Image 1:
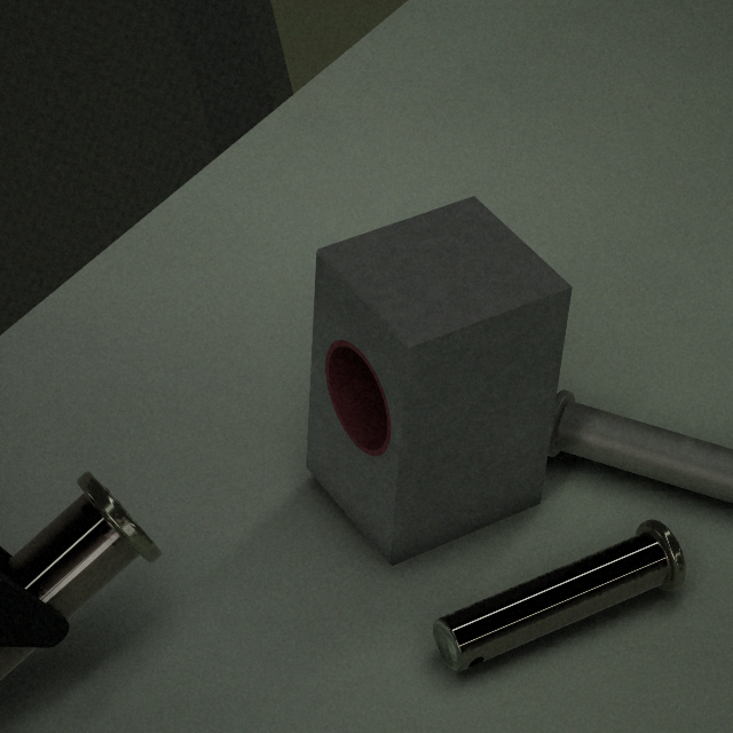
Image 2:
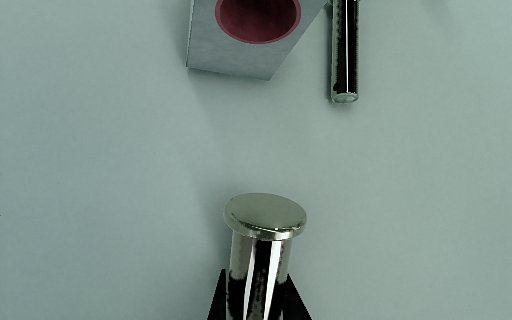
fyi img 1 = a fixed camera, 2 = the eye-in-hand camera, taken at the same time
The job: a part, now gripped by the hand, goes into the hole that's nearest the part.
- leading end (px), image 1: (126, 511)
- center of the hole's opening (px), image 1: (357, 398)
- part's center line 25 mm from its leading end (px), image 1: (45, 583)
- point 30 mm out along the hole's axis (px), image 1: (252, 438)
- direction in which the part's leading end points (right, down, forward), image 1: [0.74, -0.66, 0.11]
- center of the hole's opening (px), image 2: (258, 17)
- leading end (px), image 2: (266, 207)
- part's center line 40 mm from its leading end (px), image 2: (253, 310)
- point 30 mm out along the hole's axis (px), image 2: (257, 95)
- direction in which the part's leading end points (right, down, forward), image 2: [0.10, -0.96, -0.26]
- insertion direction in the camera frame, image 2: [0.01, -0.98, 0.22]
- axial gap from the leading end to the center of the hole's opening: 66.3 mm
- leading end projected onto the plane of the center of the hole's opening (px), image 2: (266, 26)
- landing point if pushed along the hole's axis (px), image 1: (366, 418)
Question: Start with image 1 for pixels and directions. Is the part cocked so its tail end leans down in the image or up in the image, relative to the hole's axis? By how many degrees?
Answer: down, 21°
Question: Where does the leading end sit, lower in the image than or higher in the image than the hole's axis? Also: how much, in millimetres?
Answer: lower, 5.5 mm
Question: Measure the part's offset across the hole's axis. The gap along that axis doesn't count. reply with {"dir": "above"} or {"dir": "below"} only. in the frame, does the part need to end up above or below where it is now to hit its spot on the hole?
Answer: {"dir": "above"}
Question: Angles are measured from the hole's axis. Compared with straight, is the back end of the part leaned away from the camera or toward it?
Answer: Away from the camera
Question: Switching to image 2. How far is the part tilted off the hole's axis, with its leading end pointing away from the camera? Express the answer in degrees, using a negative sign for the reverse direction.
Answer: -28
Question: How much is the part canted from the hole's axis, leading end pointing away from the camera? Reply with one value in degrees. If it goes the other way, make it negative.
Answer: -28
